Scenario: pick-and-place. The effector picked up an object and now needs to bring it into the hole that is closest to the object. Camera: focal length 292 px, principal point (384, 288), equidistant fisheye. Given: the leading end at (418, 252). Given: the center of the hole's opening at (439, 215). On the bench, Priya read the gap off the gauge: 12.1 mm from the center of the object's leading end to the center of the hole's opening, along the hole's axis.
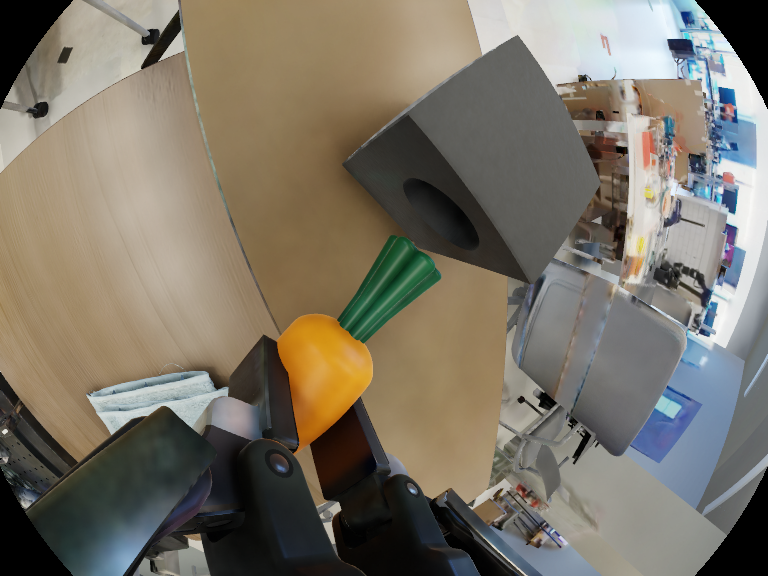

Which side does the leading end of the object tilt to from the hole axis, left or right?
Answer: Left
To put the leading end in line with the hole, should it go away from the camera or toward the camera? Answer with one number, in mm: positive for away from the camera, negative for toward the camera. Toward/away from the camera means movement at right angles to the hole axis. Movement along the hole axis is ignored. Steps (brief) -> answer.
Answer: Leading end at (418, 252), hole at (439, 215)
Gap along the axis ≈ 12.1 mm
Pushed straight in, it lands at (444, 225)
Its miss has a component of 3.7 px away from the camera
Scale that way ≈ 1.08 px/mm
Offset = 3.7 / 1.08 = 3.4 mm
Final answer: -3.4
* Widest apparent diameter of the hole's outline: 100 px
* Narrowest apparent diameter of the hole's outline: 34 px
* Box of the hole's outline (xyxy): [403, 178, 479, 250]
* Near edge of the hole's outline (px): (452, 200)
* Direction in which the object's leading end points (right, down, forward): [0.66, -0.75, 0.04]
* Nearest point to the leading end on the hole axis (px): (413, 244)
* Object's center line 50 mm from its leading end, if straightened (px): (308, 371)
